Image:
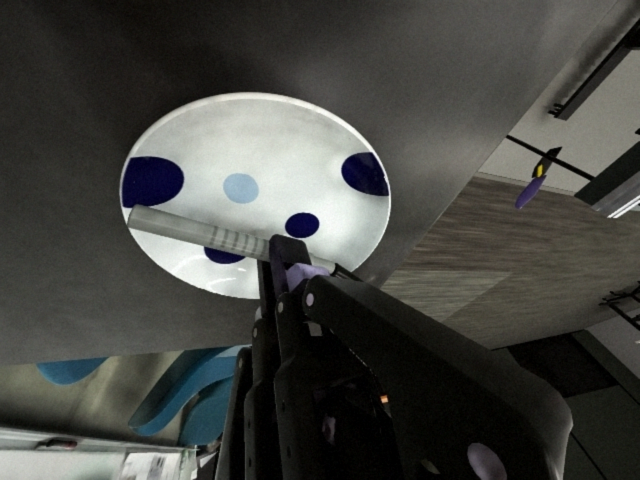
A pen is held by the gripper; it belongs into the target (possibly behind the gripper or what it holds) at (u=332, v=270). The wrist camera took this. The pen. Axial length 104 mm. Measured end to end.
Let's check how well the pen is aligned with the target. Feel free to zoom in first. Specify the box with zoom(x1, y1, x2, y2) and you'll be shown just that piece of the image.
zoom(280, 220, 380, 320)
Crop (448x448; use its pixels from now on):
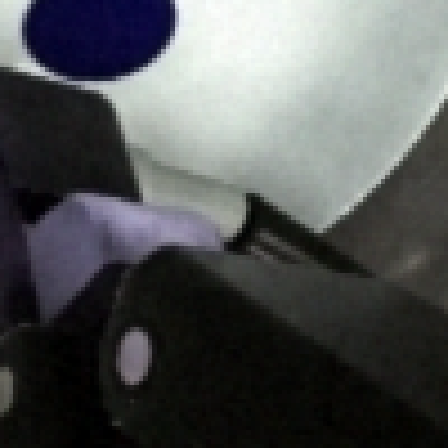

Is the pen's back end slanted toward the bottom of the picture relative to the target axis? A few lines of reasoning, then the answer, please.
Leading end at x=228, y=211
10 mm back along its center line: x=175, y=198
If it were straight, that would be at x=181, y=180
The difference has a component of 17.9 px toward the bottom of the picture
At about 6.91 px/mm, that's 17.9 / 6.91 = 2.6 mm
Its back end leans asin(2.6 / 10) = 15° that way, so its leading end points toward the top of the picture
Answer: Yes

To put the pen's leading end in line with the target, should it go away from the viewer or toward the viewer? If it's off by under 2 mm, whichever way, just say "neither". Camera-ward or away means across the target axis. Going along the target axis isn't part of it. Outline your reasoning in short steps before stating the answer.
Leading end at x=228, y=211, target at x=235, y=225
Gap along the axis ≈ 6.7 mm
Pushed straight in, it lands at x=258, y=231
Its miss has a component of 22.2 px toward the viewer
Scale that way ≈ 3.84 px/mm
Offset = 22.2 / 3.84 = 5.8 mm
Answer: Away

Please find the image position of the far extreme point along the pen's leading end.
x=213, y=202

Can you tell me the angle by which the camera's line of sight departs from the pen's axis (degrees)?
52 degrees

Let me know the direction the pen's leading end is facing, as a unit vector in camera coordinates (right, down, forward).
[0.79, 0.27, 0.55]

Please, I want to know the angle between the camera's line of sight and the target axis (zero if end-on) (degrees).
54 degrees

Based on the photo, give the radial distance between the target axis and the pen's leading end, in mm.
5.9 mm
